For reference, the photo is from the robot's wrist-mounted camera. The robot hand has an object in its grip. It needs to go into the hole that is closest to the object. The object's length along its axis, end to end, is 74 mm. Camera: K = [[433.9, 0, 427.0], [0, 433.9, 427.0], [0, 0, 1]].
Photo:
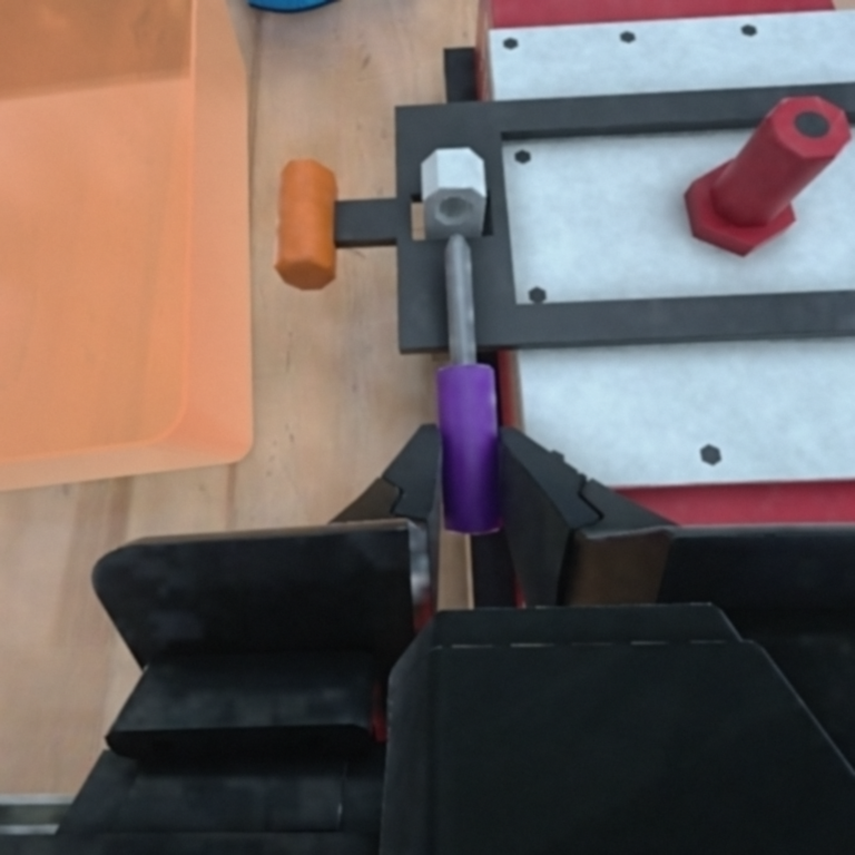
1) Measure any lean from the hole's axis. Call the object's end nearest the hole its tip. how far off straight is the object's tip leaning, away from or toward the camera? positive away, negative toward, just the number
-11°

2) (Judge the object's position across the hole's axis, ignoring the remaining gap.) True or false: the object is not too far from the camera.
True

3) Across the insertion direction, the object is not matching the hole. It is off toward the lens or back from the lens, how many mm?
Toward the lens, 1.6 mm.

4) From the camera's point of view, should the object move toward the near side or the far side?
Toward the far side.
